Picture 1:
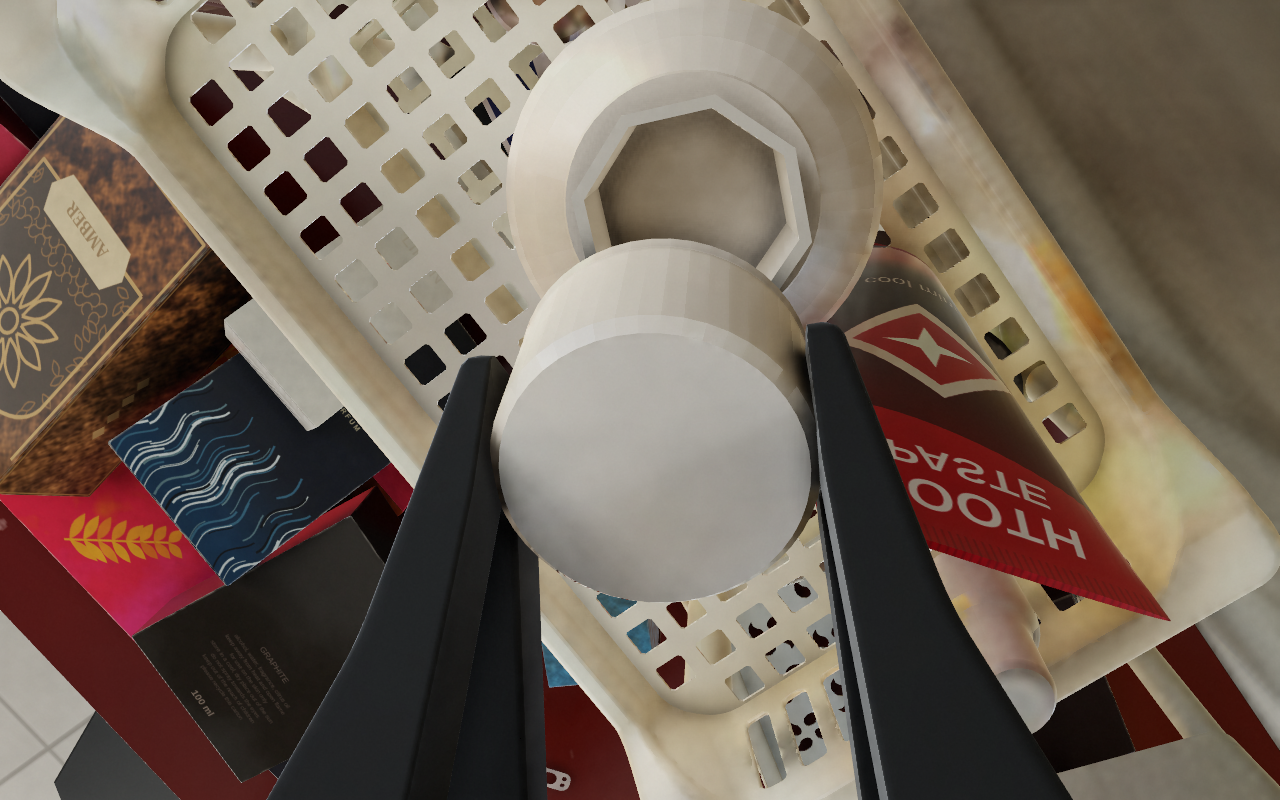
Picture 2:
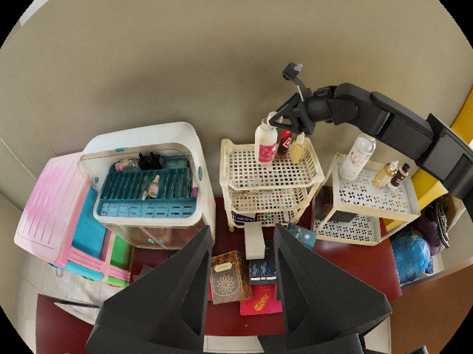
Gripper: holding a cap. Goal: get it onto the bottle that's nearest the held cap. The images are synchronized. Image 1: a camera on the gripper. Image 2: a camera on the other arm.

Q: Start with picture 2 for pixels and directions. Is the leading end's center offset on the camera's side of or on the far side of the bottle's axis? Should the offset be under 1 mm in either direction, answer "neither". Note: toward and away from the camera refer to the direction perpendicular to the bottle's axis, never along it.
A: camera's side
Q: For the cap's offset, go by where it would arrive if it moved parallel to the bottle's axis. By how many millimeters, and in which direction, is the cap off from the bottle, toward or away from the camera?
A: 10 mm toward the camera
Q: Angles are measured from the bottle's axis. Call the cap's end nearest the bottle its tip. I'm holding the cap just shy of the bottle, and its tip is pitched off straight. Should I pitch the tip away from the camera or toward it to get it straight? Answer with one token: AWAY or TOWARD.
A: TOWARD
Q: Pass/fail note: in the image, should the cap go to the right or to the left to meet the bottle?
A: To the left
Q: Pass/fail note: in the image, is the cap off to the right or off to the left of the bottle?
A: Off to the right
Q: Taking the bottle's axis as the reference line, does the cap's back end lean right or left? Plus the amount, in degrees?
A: 10 degrees right
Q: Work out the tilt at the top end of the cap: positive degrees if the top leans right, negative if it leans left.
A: +10°
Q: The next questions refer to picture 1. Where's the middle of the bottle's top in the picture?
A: (691, 220)
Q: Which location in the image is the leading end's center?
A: (664, 378)
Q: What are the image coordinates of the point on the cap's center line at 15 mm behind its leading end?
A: (657, 441)
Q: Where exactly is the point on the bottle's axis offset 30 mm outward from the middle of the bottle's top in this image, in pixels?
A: (689, 255)
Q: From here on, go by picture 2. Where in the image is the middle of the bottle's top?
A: (267, 121)
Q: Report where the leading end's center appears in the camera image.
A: (273, 122)
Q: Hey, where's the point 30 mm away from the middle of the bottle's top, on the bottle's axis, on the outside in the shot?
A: (268, 111)
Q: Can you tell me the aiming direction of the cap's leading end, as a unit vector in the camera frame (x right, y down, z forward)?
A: [-0.12, 0.49, 0.86]
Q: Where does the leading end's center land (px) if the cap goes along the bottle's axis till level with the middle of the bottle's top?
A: (273, 124)
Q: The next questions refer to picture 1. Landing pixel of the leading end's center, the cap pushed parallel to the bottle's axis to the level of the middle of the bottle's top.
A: (666, 368)
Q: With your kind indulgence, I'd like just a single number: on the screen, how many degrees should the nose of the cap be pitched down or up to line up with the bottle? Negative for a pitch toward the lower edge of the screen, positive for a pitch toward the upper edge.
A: -11°
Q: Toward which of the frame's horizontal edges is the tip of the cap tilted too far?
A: Toward the top edge
